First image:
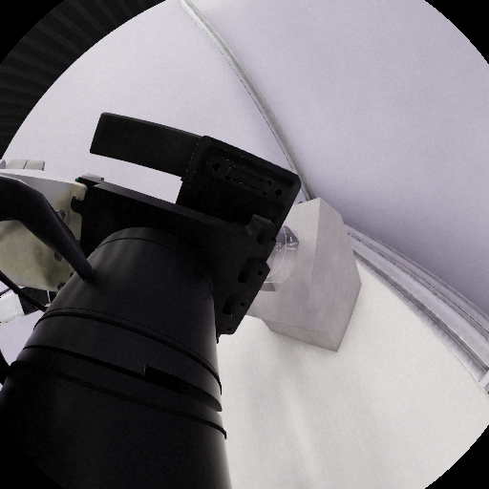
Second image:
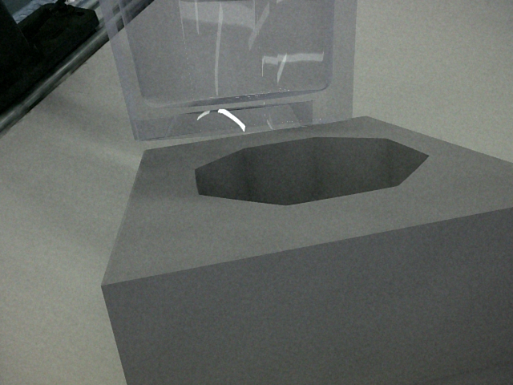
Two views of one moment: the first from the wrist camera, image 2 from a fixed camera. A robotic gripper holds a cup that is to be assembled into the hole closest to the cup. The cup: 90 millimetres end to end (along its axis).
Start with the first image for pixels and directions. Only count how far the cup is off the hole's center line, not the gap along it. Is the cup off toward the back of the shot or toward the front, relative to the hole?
Toward the front
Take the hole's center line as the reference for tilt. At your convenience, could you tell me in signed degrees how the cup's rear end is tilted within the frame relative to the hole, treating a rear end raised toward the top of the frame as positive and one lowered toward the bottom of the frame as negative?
-9°
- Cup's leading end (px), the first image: (274, 250)
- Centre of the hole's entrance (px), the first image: (271, 257)
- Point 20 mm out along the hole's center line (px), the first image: (257, 252)
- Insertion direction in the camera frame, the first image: [0.80, 0.33, 0.51]
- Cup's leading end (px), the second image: (241, 129)
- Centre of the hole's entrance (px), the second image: (304, 162)
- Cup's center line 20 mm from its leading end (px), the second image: (234, 62)
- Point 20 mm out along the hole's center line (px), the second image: (298, 101)
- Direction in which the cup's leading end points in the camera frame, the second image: [0.10, 0.98, 0.17]
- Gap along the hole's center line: 1.42 cm
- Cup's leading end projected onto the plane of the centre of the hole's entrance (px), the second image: (247, 174)
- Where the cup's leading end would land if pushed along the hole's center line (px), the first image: (284, 254)
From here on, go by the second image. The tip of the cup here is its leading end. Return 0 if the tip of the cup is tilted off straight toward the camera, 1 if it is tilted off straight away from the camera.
0
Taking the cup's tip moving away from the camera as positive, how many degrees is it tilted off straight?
-9°
